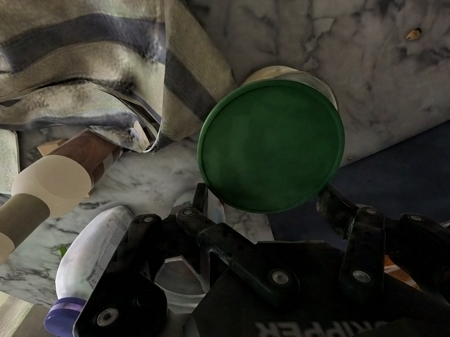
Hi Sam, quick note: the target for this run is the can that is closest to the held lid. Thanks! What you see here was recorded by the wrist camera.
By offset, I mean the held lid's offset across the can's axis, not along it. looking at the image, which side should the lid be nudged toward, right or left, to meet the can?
right
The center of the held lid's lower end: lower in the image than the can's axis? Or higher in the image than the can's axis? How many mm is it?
Lower, 1 mm
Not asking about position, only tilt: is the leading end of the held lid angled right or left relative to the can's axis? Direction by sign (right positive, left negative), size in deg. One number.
0.4
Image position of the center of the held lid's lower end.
[268, 153]
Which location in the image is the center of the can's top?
[288, 125]
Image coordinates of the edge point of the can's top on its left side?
[237, 126]
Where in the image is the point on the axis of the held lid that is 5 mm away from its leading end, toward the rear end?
[269, 156]
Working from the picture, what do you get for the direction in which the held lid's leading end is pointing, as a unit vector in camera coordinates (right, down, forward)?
[-0.02, -0.49, 0.87]
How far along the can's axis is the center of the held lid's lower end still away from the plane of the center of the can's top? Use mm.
50 mm
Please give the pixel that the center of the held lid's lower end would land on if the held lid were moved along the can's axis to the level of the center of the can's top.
[256, 127]
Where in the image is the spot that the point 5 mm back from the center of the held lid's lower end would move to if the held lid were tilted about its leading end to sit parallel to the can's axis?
[269, 156]
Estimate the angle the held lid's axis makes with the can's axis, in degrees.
0.7 degrees
